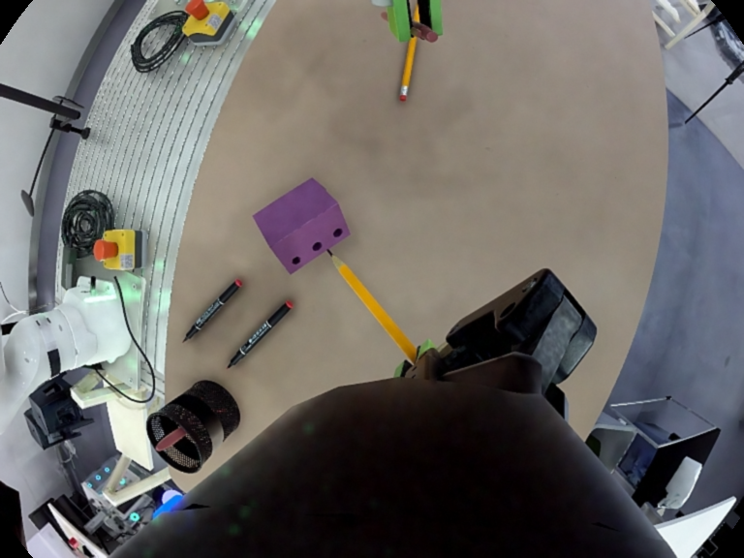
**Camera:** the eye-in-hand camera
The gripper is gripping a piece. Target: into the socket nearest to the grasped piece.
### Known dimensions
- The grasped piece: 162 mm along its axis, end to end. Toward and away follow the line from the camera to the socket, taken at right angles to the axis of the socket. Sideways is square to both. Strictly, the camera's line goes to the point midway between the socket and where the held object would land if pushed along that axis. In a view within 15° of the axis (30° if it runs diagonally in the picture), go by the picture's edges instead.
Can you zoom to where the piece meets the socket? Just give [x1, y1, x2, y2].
[280, 210, 380, 310]
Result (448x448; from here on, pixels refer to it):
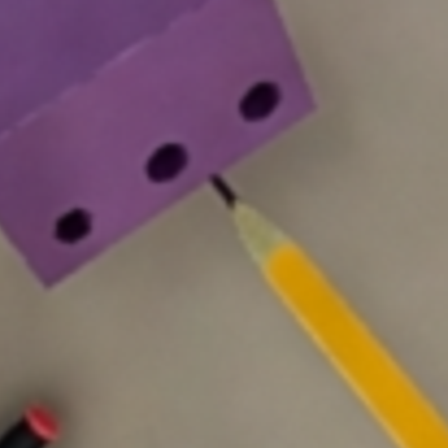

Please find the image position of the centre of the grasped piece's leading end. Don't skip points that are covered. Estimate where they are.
[212, 175]

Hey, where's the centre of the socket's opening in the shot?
[167, 162]

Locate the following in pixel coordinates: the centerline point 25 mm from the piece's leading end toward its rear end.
[279, 259]

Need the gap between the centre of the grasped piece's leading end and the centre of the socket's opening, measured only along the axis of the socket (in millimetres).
8.1

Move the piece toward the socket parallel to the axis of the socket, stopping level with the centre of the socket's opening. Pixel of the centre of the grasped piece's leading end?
[192, 150]

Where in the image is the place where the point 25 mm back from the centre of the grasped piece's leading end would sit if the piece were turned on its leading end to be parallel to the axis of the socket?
[280, 261]

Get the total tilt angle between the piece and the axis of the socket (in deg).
1
